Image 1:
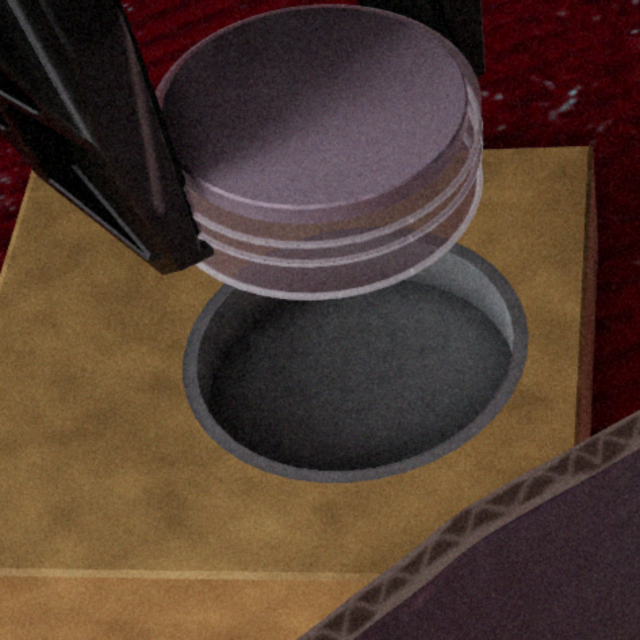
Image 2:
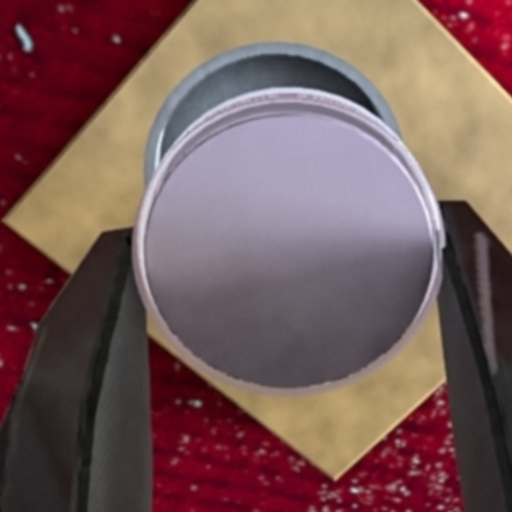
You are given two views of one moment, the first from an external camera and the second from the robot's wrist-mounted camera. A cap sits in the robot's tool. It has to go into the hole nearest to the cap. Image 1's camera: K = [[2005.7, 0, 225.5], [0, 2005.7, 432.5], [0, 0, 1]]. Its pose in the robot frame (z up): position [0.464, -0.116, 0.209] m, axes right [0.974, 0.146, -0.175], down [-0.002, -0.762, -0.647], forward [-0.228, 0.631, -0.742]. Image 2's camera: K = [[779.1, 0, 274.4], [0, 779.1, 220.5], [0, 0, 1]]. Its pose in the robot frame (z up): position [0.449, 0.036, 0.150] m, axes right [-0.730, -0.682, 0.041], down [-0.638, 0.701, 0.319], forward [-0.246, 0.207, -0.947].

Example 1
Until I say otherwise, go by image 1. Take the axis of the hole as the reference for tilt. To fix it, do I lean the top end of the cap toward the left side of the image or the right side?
Left side

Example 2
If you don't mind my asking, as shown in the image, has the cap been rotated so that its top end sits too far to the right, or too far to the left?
Its top end sits 4° too far to the right.

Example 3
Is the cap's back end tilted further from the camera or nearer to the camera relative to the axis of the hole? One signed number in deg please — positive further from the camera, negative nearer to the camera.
-1

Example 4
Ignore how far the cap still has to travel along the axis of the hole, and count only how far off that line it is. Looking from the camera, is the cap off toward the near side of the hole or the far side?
Near side

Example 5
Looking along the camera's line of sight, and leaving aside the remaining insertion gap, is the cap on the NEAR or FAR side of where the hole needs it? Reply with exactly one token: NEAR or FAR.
NEAR
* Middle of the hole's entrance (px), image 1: (353, 347)
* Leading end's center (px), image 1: (320, 189)
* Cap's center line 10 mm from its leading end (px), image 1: (315, 125)
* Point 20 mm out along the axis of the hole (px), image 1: (332, 236)
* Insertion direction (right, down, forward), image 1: [0.17, 0.65, 0.74]
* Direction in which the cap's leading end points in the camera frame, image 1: [0.10, 0.65, 0.75]
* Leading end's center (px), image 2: (288, 226)
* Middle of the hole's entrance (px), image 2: (275, 175)
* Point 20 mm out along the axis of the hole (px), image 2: (281, 211)
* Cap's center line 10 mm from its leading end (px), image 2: (288, 249)
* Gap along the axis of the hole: 28.4 mm
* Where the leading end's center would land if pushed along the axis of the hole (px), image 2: (278, 172)
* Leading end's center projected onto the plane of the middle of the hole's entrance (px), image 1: (351, 352)
